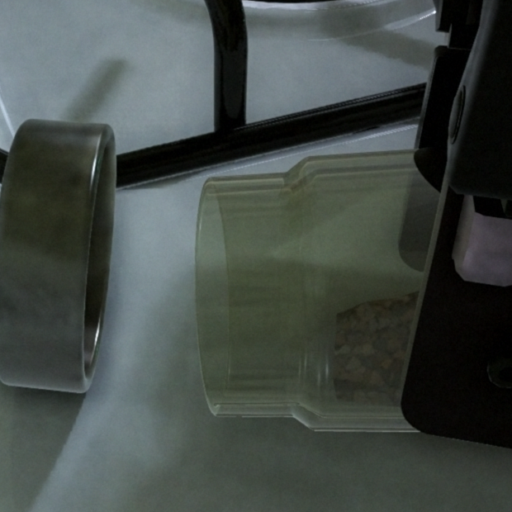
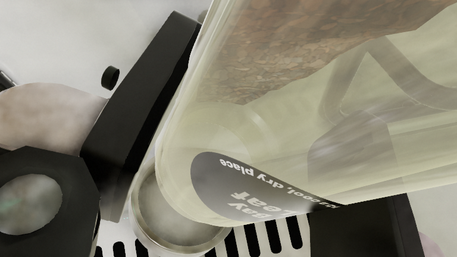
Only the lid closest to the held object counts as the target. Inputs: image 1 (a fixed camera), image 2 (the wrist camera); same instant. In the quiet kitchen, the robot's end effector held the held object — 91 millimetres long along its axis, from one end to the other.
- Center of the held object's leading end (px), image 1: [213, 296]
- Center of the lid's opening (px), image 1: [100, 259]
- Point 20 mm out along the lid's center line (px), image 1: [225, 270]
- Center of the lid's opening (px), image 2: [188, 194]
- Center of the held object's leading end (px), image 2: [209, 167]
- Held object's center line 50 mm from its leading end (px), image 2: [289, 100]
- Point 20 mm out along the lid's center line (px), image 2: [202, 172]
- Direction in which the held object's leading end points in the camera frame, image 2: [-0.38, 0.39, 0.84]
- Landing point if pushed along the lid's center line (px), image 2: [196, 187]
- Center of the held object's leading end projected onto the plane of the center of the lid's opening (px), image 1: [97, 286]

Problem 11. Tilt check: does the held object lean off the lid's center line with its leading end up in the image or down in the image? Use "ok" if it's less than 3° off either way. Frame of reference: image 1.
Down

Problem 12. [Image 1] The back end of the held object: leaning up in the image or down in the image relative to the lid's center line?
Up

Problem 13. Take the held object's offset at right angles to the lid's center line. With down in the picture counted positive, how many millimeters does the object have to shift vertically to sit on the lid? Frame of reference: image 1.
-4.3 mm

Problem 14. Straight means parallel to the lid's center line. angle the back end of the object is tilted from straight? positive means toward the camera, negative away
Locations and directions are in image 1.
+9°

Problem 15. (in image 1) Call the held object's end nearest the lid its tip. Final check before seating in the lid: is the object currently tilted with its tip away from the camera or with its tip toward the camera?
It is tilted with its tip 9° away from the camera.

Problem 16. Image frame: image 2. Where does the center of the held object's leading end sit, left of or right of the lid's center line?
Right

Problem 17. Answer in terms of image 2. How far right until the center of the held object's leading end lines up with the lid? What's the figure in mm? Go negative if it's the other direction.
-2.8
